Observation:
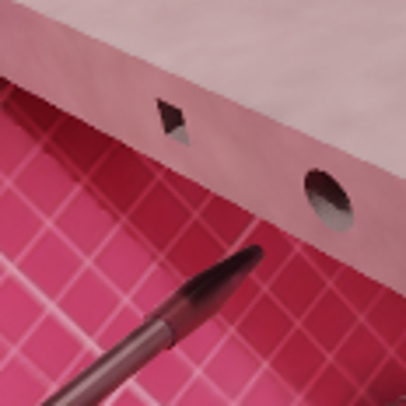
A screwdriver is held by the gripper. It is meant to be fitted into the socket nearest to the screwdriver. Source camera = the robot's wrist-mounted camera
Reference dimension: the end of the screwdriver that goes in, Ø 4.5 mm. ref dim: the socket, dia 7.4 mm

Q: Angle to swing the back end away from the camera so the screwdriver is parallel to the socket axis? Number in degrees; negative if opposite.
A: 20
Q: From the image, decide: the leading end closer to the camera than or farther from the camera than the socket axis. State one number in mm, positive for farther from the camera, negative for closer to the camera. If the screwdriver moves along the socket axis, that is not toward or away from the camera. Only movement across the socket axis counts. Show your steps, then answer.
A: Leading end at [256, 252], socket at [328, 201]
Gap along the axis ≈ 9.8 mm
Pushed straight in, it lands at [329, 204]
Its miss has a component of 0.8 px farther from the camera
Scale that way ≈ 4.86 px/mm
Offset = 0.8 / 4.86 = 0.2 mm
Final answer: 0.2
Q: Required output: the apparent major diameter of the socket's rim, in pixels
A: 72
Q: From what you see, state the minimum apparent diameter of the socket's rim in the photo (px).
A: 36
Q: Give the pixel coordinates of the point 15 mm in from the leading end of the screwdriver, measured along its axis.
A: [168, 324]
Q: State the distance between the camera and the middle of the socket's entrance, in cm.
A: 13.9 cm
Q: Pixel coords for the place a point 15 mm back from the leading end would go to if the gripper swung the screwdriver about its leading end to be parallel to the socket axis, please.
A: [139, 329]
